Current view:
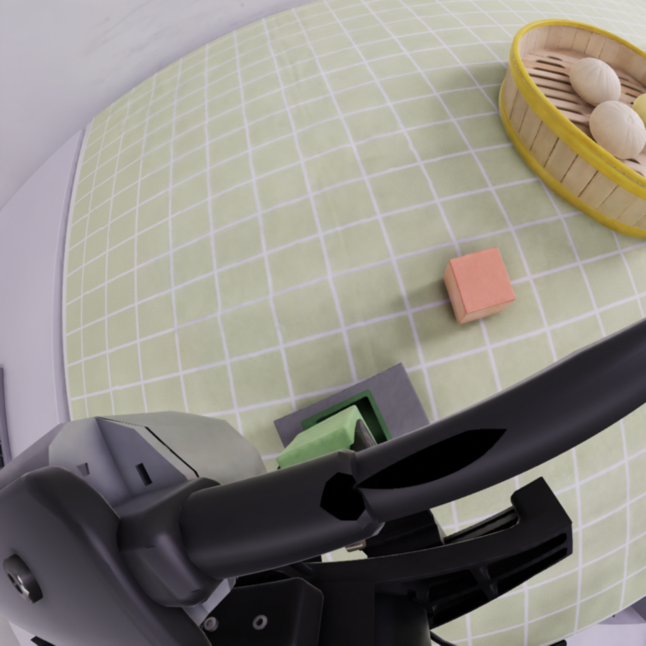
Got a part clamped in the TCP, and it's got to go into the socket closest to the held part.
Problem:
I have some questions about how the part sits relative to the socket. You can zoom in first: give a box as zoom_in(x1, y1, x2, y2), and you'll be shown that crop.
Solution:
zoom_in(300, 360, 450, 510)
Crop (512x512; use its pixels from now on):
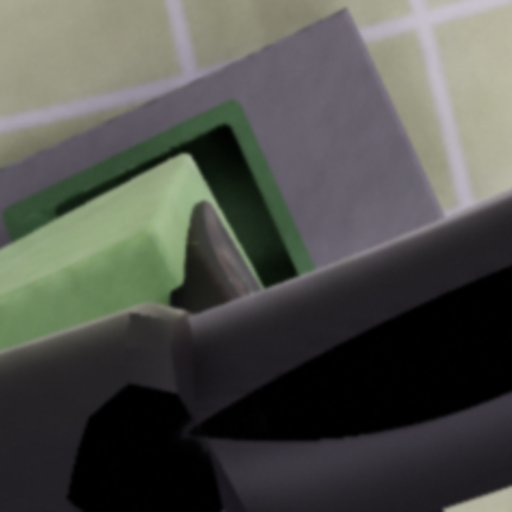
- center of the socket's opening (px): (167, 276)
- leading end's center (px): (139, 301)
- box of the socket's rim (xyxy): [15, 120, 325, 421]
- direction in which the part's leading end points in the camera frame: [0.23, 0.02, 0.97]
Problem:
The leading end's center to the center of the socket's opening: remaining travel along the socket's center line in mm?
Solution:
Unclear when looking along the axis: probably 8 to 29 mm. A look from the side would settle it.
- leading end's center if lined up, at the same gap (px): (142, 299)
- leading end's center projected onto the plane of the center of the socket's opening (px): (164, 277)
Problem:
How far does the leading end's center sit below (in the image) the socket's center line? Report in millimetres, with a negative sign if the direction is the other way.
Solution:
0.2
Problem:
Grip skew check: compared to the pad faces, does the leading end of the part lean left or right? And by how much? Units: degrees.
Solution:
Can't tell exactly from this view: probably between 29.0° left and 26.0° right. I'd look again from closer, or from another side.
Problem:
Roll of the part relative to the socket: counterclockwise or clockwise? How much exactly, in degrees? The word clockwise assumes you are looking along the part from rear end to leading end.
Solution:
counterclockwise, 2.8°
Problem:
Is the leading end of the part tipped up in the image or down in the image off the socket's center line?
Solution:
up
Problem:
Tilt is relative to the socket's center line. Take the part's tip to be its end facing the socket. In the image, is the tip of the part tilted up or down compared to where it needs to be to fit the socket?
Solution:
up
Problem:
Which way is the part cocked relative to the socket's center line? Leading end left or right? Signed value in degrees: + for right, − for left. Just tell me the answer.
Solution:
-0.9
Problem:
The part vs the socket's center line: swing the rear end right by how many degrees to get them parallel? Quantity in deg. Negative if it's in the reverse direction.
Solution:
-0.9
